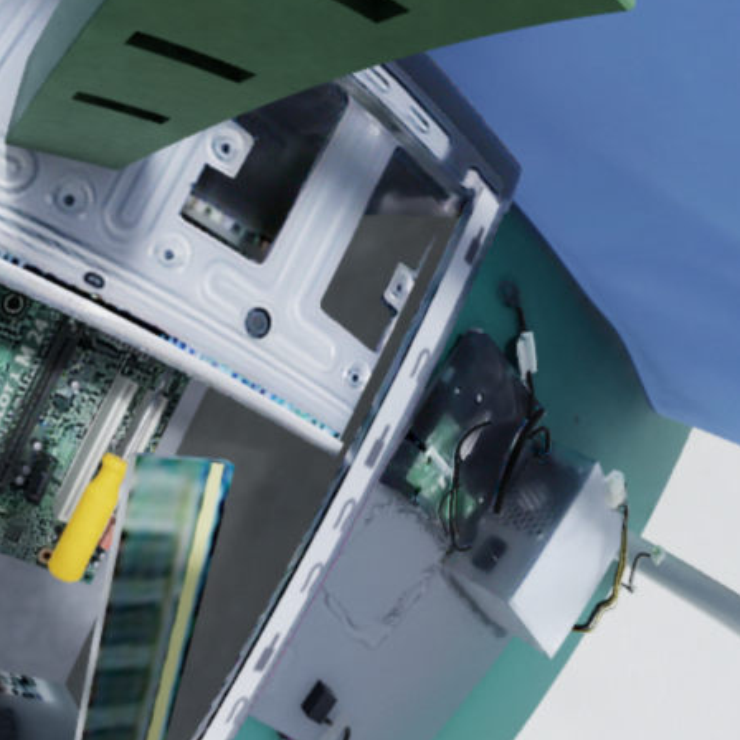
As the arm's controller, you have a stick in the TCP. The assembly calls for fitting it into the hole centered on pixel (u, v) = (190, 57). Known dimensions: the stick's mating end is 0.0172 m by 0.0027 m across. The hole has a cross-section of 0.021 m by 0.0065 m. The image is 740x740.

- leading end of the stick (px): (184, 457)
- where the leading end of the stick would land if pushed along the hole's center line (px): (282, 59)
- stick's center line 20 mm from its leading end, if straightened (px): (155, 576)
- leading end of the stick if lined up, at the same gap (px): (101, 429)
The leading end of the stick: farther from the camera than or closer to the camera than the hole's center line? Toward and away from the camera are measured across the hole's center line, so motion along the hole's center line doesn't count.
closer
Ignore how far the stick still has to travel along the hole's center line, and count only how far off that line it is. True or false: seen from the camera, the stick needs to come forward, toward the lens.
False
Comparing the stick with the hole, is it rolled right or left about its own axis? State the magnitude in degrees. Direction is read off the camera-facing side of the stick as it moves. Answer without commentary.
4° right
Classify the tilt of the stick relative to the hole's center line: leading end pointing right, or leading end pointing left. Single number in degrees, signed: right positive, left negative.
-1
